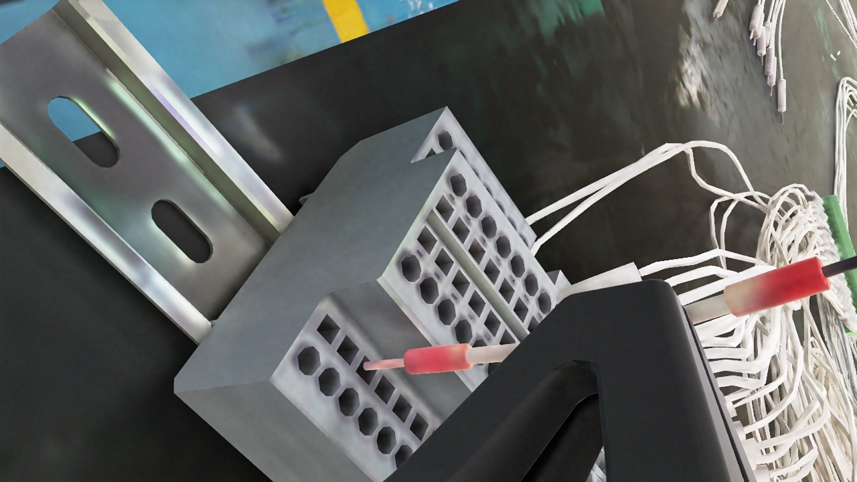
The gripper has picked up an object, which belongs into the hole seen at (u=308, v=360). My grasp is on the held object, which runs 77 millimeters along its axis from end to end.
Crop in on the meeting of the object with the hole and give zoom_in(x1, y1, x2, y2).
zoom_in(200, 162, 520, 482)
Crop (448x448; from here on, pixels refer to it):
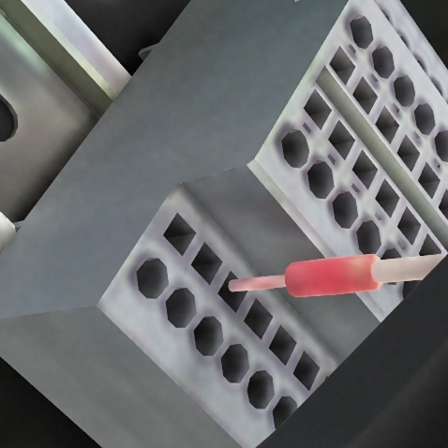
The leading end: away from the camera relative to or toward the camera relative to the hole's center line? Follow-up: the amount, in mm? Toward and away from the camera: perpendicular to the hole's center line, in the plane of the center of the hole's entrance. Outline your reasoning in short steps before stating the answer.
Leading end at [231, 286], hole at [152, 277]
Gap along the axis ≈ 1.6 mm
Pushed straight in, it lands at [222, 288]
Its miss has a component of 67.8 px away from the camera
Scale that way ≈ 6.78 px/mm
Offset = 67.8 / 6.78 = 10.0 mm
Final answer: away, 10.0 mm
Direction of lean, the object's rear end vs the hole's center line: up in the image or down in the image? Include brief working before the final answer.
Leading end at [231, 286]
20 mm back along its center line: [370, 253]
If it were straight, that would be at [364, 266]
The difference has a component of 11.7 px up in the image
At about 9.79 px/mm, that's 11.7 / 9.79 = 1.2 mm
Its rear end leans asin(1.2 / 20) = 3° that way, so its leading end points down in the image
Final answer: up
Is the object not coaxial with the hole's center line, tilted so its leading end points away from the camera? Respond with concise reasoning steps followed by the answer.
If it were straight, the object would be seen about 43° from end-on
It's seen about 48° from end-on
Its rear end leans 48 - 43 = 5° away from the camera, so its leading end points toward the camera
Final answer: no
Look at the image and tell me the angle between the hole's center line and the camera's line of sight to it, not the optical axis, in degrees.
39°
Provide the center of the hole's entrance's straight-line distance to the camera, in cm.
11.8 cm
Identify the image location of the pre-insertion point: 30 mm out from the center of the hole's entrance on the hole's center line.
[361, 241]
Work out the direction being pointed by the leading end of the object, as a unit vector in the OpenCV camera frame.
[-0.77, 0.27, 0.58]
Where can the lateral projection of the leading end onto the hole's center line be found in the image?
[161, 276]
